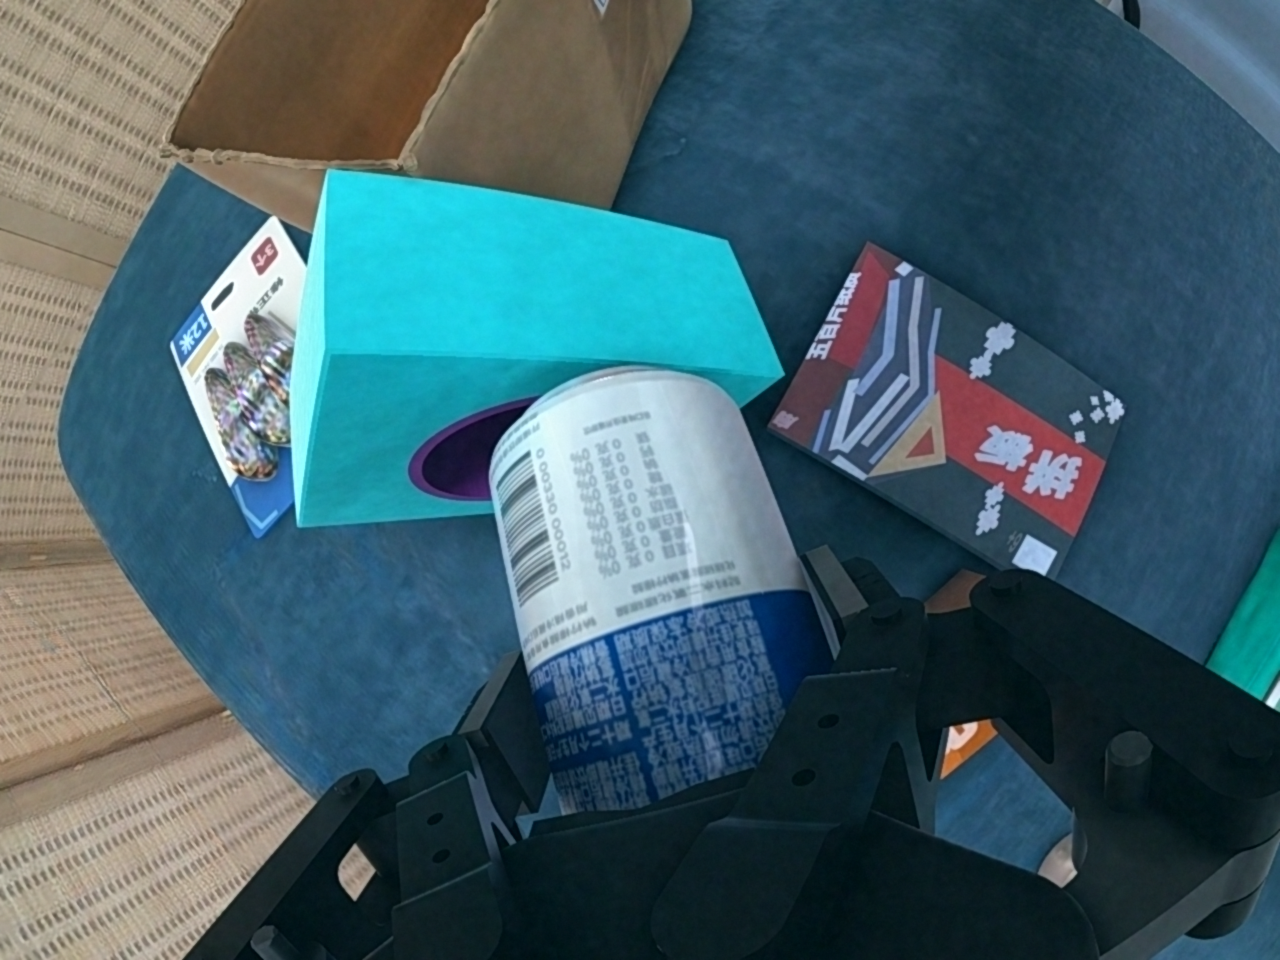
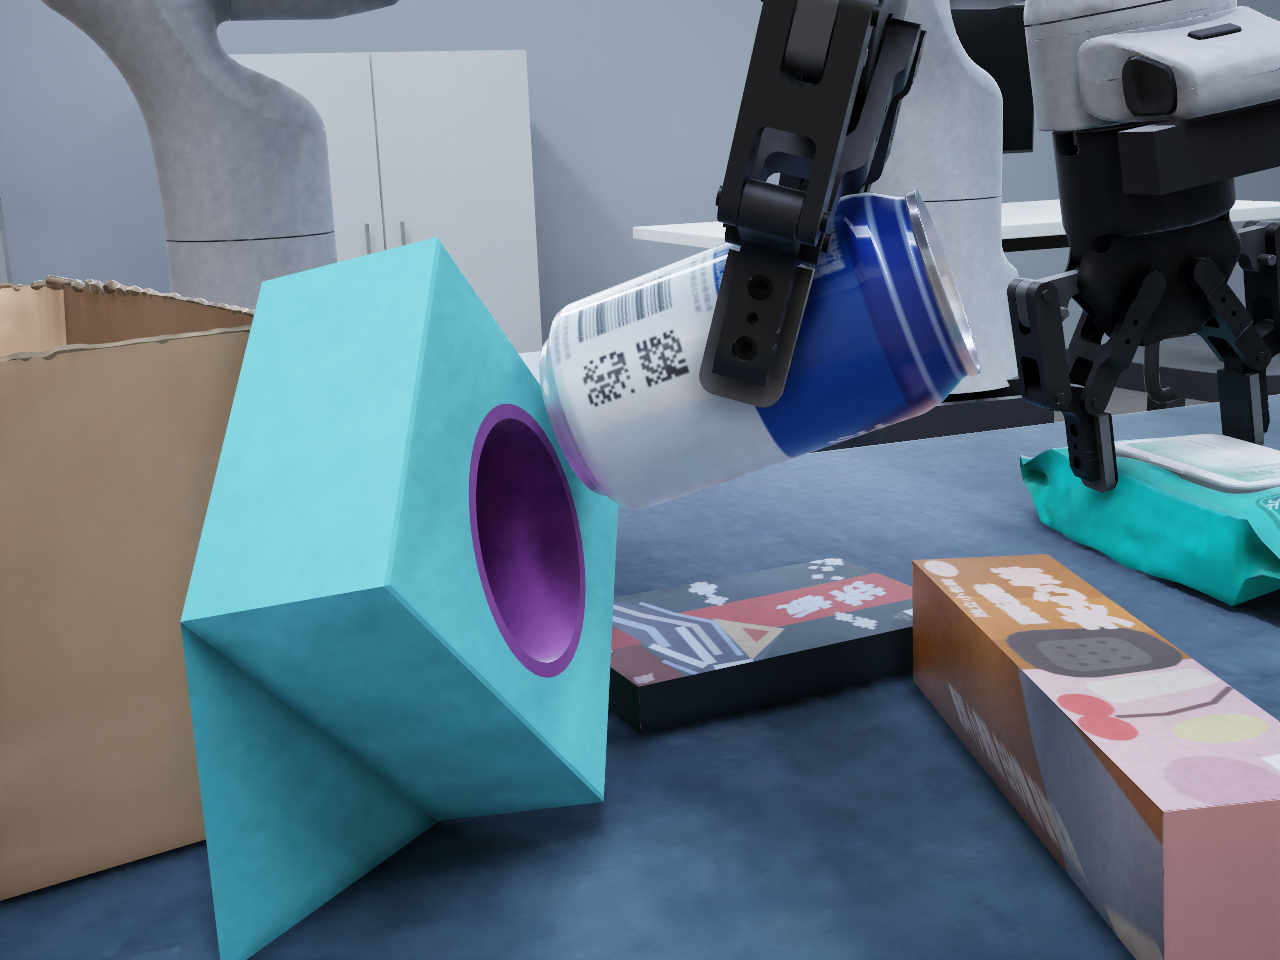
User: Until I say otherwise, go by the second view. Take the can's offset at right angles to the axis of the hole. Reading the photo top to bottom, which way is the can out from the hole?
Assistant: Toward the top
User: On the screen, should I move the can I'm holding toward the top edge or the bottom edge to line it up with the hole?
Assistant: bottom
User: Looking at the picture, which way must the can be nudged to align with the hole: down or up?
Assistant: Down
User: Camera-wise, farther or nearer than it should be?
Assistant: Farther
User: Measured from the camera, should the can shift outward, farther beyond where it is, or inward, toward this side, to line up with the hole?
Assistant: Inward
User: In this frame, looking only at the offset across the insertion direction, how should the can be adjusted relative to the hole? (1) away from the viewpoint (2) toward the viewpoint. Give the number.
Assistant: 2
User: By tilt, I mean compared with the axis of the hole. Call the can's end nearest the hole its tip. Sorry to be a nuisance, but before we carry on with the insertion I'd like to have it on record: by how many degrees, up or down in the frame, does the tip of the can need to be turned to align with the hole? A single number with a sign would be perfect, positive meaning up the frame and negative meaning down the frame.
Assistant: +8°
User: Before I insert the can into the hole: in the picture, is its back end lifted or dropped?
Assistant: Lifted
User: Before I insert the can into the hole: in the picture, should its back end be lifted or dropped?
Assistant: Dropped
